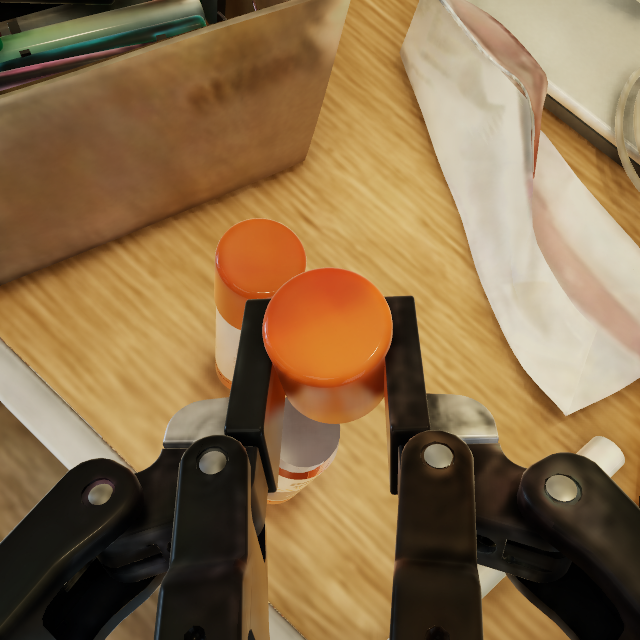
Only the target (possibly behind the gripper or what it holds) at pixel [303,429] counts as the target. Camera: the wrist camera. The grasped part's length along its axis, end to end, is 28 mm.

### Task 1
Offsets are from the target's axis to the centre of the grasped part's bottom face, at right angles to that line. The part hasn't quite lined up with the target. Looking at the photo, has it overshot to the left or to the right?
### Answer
It has overshot to the right.
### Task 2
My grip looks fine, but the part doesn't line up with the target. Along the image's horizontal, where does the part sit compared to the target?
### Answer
To the right of it.
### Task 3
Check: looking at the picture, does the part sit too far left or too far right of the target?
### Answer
Too far right
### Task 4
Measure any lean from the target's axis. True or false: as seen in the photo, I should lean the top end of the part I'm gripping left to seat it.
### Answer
False
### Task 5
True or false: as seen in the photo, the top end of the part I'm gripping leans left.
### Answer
True
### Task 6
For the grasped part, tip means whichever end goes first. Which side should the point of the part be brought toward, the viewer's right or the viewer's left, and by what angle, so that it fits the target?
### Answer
The viewer's left, 14°
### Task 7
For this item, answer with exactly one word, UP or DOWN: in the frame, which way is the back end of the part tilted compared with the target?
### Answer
UP
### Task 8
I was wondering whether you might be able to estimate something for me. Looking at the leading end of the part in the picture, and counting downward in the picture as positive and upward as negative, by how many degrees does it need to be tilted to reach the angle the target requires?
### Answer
-3°
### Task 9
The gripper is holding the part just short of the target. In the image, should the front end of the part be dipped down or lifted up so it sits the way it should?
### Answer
up
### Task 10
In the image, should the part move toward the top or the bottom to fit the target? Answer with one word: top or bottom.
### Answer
bottom
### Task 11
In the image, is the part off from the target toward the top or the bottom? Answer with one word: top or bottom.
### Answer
top
